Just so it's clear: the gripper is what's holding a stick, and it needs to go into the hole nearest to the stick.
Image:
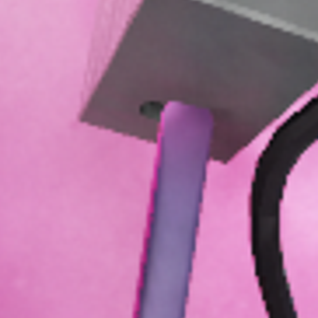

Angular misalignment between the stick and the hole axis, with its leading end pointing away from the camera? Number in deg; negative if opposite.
-11.6
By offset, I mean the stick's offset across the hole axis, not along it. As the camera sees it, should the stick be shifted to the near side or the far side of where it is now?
the far side
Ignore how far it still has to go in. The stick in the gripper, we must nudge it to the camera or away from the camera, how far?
Away from the camera, 8 mm.
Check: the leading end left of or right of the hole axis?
Right
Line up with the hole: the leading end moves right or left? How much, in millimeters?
Left, 3 mm
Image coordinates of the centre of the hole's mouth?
(168, 114)
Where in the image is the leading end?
(189, 106)
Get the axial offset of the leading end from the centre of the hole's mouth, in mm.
2 mm
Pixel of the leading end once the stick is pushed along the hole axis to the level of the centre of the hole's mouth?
(192, 91)
